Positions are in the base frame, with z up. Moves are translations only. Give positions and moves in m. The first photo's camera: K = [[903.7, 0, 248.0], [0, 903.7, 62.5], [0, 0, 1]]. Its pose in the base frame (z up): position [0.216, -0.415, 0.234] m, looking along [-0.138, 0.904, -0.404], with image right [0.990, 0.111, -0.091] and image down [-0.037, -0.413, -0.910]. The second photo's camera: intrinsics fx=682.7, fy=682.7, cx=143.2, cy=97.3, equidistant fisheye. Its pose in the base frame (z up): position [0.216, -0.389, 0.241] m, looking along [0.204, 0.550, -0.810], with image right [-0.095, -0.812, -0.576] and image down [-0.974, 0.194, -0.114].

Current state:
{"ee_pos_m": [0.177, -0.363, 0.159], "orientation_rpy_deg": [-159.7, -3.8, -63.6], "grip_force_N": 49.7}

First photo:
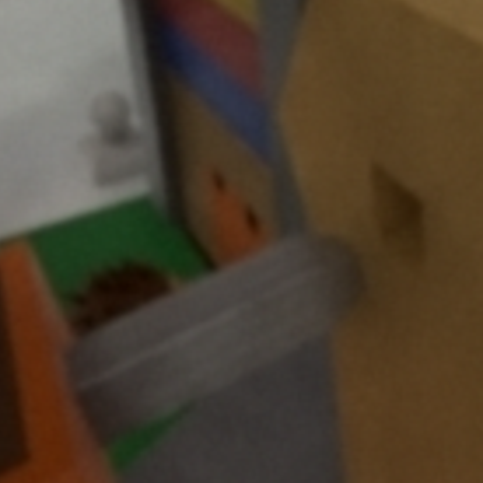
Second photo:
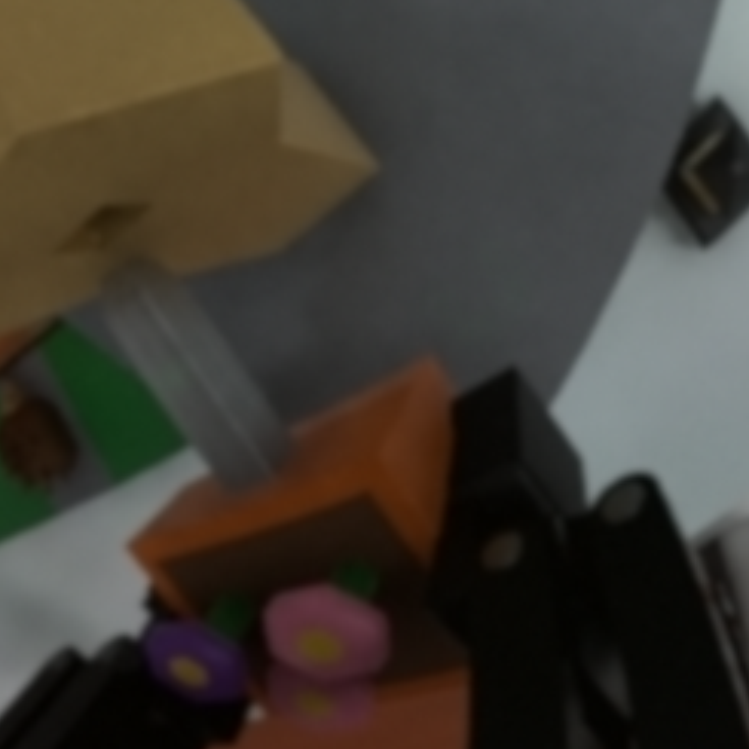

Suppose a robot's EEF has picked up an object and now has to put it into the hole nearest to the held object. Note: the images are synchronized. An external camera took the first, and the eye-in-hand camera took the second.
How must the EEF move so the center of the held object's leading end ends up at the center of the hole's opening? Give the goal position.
[0.181, -0.367, 0.166]
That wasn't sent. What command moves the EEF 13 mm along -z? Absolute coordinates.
[0.177, -0.363, 0.146]
